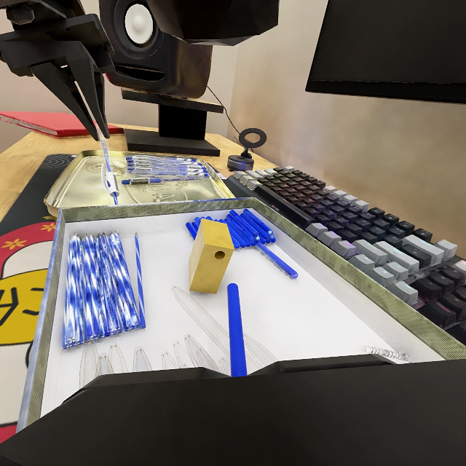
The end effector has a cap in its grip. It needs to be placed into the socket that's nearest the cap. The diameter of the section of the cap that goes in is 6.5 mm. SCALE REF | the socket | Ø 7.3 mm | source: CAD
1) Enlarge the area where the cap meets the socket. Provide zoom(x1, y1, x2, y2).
zoom(160, 200, 300, 340)
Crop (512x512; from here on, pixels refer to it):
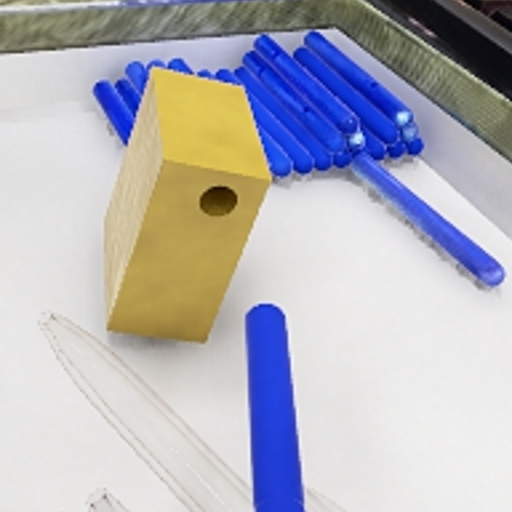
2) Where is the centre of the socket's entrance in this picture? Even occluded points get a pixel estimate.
[218, 201]
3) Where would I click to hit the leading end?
[265, 317]
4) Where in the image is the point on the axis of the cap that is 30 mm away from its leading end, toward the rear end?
[277, 483]
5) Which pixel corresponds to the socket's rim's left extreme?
[199, 205]
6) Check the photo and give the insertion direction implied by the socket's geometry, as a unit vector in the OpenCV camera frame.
[-0.17, -0.51, 0.84]
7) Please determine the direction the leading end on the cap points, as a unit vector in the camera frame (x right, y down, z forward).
[-0.05, -0.51, 0.86]
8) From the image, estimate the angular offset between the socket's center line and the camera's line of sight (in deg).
36.7 deg
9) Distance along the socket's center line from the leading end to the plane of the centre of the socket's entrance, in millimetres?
34.6 mm
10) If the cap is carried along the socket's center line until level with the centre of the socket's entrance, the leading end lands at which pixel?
[234, 190]
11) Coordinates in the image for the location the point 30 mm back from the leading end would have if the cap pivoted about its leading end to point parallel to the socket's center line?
[304, 481]
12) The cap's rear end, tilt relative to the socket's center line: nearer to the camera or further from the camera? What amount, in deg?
Nearer, 1.2 deg
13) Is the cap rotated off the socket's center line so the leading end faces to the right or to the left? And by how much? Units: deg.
Right, 6.6 deg
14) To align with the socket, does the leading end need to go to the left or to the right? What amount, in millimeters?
Left, 3.4 mm
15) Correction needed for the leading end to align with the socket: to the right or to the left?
Left
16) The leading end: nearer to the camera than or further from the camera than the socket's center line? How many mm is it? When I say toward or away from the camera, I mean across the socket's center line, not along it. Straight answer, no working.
Nearer, 1.7 mm
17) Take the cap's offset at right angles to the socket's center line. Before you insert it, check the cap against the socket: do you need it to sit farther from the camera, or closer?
Farther
